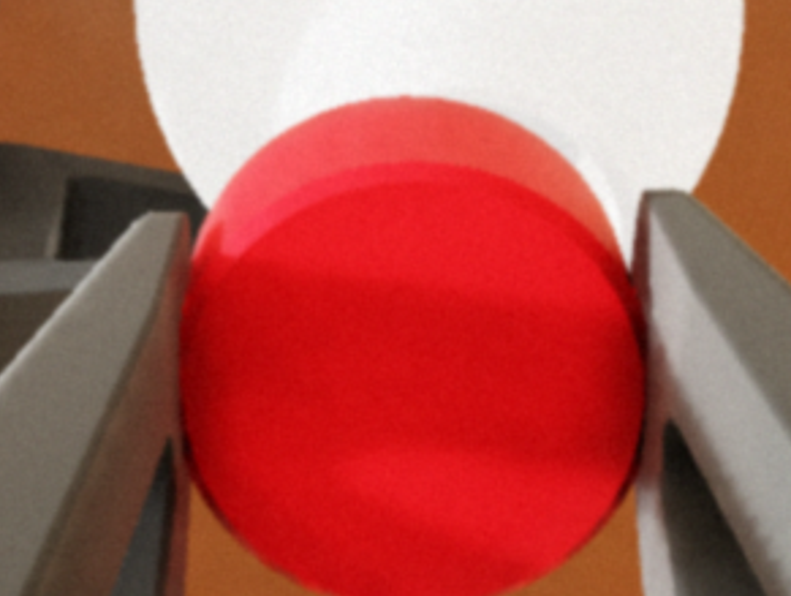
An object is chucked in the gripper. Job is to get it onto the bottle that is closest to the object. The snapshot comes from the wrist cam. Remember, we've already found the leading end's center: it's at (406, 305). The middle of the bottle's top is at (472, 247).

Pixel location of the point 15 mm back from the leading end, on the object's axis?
(412, 397)
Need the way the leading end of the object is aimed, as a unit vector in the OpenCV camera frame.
[0.03, -0.23, 0.97]
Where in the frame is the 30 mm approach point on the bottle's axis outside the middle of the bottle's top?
(500, 424)
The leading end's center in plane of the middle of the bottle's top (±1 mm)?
No
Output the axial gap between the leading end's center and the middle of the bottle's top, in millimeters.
6.3 mm
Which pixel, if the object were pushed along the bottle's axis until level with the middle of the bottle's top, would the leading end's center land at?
(404, 274)
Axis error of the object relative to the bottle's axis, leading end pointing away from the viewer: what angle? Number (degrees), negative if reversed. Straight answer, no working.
-1
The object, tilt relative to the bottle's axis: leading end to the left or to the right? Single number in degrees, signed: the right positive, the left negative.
-1
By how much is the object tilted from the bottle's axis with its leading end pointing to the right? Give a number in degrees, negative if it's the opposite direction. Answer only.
-1
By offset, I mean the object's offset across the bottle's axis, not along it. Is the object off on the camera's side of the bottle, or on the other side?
the other side
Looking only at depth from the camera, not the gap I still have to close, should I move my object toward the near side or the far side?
Toward the near side.
